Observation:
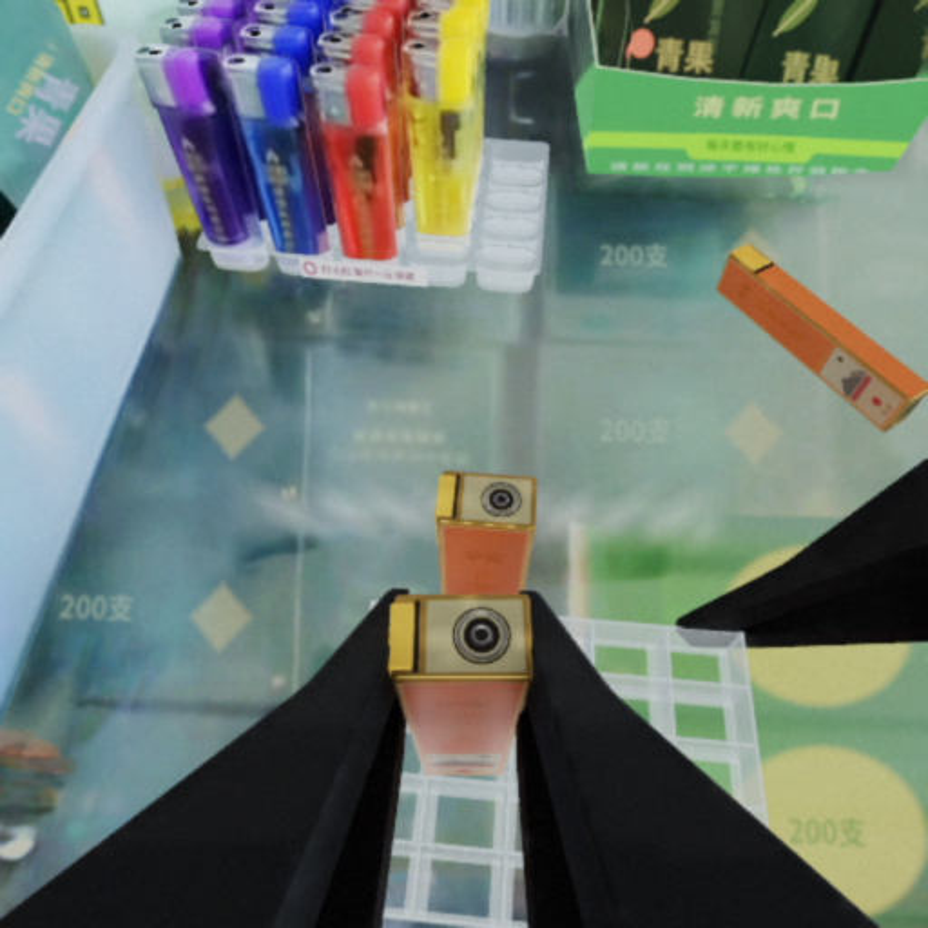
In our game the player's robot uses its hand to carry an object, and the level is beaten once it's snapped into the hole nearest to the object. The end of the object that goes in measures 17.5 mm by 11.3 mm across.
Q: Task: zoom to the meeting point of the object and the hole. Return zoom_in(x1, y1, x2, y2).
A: zoom_in(360, 650, 580, 870)
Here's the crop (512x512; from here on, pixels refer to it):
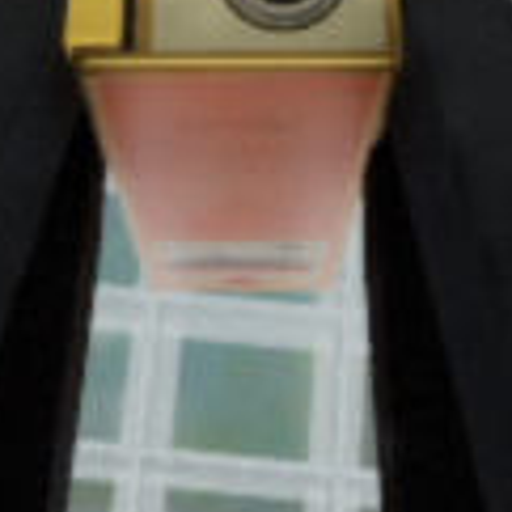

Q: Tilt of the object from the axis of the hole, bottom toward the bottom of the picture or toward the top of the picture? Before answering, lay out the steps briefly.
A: Bottom at [241, 228]
50 mm back along its center line: [239, 102]
If it were straight, that would be at [245, 65]
The difference has a component of 37.4 px toward the bottom of the picture
At about 14.4 px/mm, that's 37.4 / 14.4 = 2.6 mm
Its top leans asin(2.6 / 50) = 3° that way, so its bottom points toward the top of the picture
Answer: Up

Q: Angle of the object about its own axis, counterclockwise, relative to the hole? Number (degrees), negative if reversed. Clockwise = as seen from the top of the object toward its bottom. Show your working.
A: Across its bottom, its midline runs from [148, 229] to [333, 228]
Matched to the hole, that would run from [149, 220] to [333, 237]
So it's rolled about 6° counterclockwise
Answer: 6

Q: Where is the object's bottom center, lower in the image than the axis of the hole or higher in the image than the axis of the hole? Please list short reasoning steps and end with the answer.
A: Bottom at [241, 228], hole at [256, 230]
Gap along the axis ≈ 12.0 mm
Pushed straight in, it lands at [240, 256]
Its miss has a component of 26.0 px toward the bottom of the picture
Scale that way ≈ 10.45 px/mm
Offset = 26.0 / 10.45 = 2.5 mm
Answer: Lower

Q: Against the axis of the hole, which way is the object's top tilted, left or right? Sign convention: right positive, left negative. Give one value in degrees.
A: 0

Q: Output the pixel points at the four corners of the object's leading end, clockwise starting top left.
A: [150, 167], [331, 166], [335, 292], [147, 293]

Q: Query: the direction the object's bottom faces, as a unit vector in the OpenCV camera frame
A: [0.00, 0.51, 0.86]
